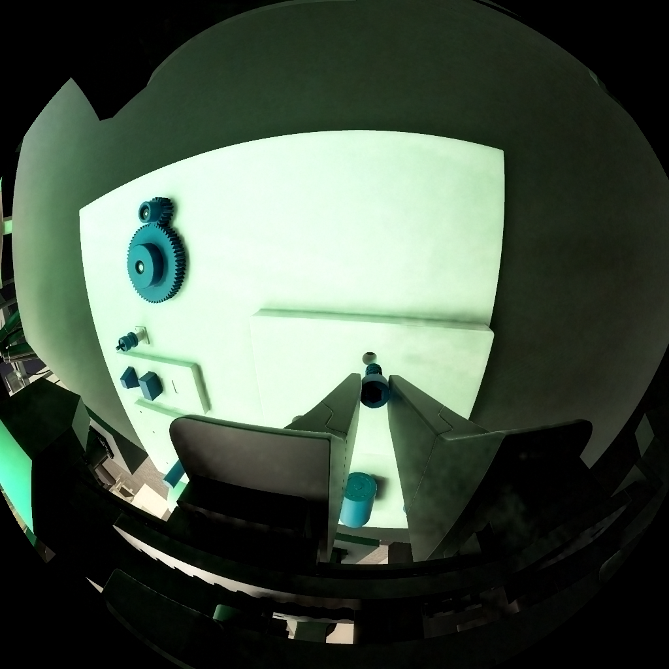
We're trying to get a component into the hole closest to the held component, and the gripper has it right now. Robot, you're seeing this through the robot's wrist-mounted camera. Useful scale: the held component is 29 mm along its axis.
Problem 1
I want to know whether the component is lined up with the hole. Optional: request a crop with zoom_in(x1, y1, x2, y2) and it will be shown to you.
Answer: zoom_in(300, 310, 420, 430)
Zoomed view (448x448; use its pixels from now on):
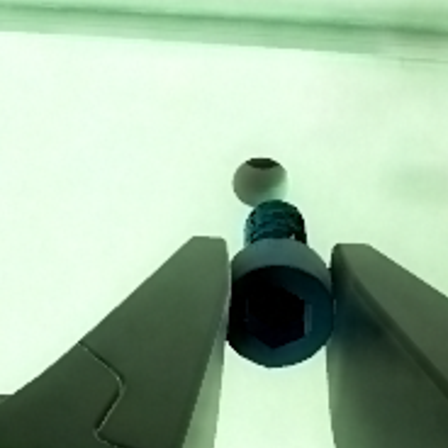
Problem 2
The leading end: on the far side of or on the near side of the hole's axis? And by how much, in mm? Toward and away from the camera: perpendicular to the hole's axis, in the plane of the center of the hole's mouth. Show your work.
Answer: Leading end at [275, 226], hole at [261, 183]
Gap along the axis ≈ 21.2 mm
Pushed straight in, it lands at [276, 158]
Its miss has a component of 25.9 px to the near side
Scale that way ≈ 5.67 px/mm
Offset = 25.9 / 5.67 = 4.6 mm
So: Near side, 4.6 mm
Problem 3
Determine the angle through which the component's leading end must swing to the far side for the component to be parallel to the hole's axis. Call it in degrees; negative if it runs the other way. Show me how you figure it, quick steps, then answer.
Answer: If it were straight, the component would be seen about 30° from end-on
It's seen about 21° from end-on
Its back end leans 30 - 21 = 9° to the near side, so its leading end points to the far side
So: -9
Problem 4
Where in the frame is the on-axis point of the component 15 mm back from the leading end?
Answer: [275, 271]
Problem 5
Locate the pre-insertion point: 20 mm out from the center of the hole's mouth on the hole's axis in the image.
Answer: [257, 249]
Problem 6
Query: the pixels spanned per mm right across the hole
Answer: 6.3
